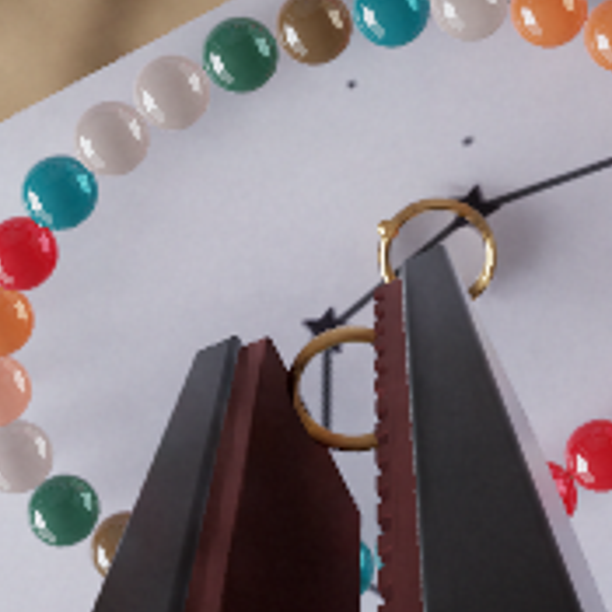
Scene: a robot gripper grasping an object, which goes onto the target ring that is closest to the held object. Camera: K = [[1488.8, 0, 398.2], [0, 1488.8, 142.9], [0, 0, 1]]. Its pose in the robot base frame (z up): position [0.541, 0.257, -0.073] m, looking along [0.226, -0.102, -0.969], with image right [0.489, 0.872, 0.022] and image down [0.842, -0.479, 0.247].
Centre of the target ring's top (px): [434, 257]
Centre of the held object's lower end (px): [356, 381]
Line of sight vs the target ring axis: 19°
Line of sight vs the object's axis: 27°
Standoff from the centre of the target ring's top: 17.4 mm
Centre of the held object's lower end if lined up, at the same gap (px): [443, 317]
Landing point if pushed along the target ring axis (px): [357, 314]
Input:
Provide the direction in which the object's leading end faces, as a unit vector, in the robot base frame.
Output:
[-0.06, 0.01, -1.00]
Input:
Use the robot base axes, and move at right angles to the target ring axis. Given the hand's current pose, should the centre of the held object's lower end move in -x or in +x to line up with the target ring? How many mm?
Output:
-x, 1.5 mm
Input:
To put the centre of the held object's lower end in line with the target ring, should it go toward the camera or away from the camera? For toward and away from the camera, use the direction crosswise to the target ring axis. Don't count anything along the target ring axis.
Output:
Toward
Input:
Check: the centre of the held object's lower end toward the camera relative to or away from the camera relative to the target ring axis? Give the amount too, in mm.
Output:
Away, 5.9 mm
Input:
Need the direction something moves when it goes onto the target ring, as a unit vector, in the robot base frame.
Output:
[0.00, 0.00, -1.00]
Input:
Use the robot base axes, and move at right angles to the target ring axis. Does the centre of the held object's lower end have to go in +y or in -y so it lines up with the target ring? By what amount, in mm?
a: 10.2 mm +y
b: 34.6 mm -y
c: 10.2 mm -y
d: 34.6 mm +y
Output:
a
